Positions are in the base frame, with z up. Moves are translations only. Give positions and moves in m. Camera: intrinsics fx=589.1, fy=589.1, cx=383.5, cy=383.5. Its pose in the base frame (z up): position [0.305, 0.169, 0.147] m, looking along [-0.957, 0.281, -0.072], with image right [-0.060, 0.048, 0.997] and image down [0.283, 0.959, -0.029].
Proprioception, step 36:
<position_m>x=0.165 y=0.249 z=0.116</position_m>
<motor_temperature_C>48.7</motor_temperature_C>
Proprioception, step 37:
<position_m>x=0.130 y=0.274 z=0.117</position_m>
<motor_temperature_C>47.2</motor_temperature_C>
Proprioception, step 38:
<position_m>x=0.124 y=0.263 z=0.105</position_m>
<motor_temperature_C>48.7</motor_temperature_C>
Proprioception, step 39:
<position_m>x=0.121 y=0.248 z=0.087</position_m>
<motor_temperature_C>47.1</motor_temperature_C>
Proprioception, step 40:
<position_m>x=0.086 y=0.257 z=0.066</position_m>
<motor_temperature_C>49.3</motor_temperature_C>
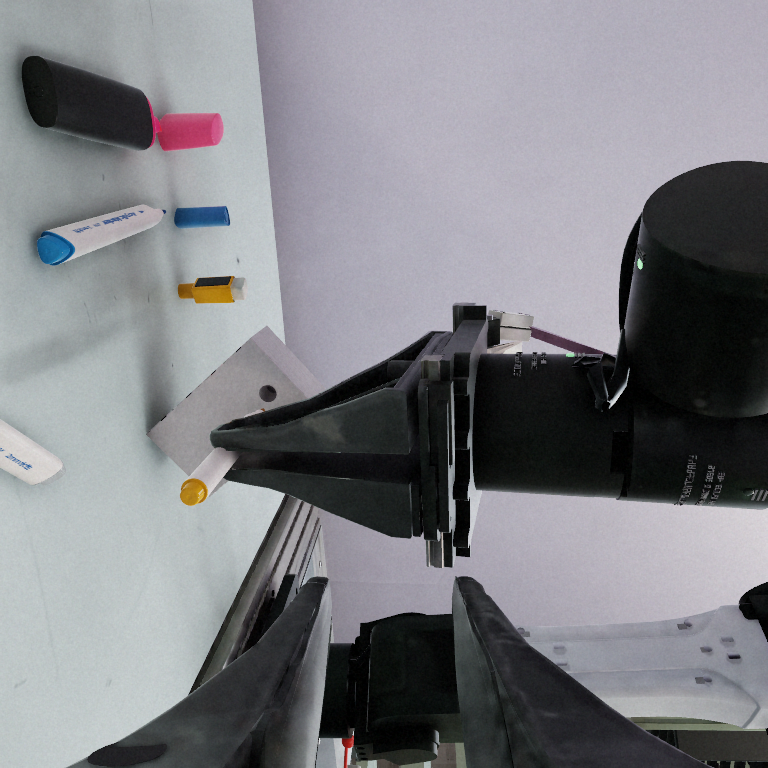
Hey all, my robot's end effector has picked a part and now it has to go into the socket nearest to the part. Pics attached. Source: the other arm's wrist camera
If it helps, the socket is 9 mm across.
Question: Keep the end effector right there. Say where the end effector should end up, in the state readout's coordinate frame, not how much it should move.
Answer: x=0.086 y=0.257 z=0.066
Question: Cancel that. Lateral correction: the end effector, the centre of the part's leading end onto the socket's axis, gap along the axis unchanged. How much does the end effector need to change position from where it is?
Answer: x=0.000 y=-0.002 z=-0.003
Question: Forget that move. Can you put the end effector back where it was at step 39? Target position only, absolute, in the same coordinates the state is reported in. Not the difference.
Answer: x=0.121 y=0.248 z=0.087
